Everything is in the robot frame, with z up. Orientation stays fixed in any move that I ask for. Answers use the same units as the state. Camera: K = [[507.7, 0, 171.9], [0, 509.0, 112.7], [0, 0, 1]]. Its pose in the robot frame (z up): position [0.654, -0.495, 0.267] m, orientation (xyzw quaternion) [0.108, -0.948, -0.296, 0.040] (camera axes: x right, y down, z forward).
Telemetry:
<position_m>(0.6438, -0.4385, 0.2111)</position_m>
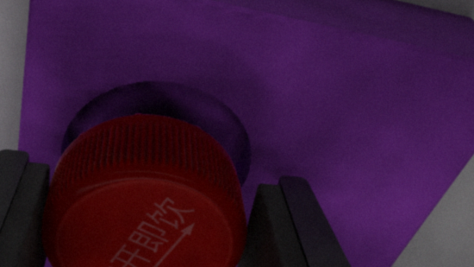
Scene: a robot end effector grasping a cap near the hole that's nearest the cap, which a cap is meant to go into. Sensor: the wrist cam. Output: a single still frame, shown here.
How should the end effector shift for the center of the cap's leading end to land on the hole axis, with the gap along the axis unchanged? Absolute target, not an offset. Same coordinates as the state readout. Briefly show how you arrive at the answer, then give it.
Now at (0.6438, -0.4385, 0.2111)
Move by (-0.0024, 0.0040, 0.0000)
x: 0.6438 - 0.0024 = 0.6414
y: -0.4385 + 0.0040 = -0.4345
z: 0.2111 + 0.0000 = 0.2111
Final answer: (0.6414, -0.4345, 0.2111)
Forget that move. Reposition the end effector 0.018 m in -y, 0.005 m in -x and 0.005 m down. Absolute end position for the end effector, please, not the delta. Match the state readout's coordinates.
(0.6388, -0.4565, 0.2061)
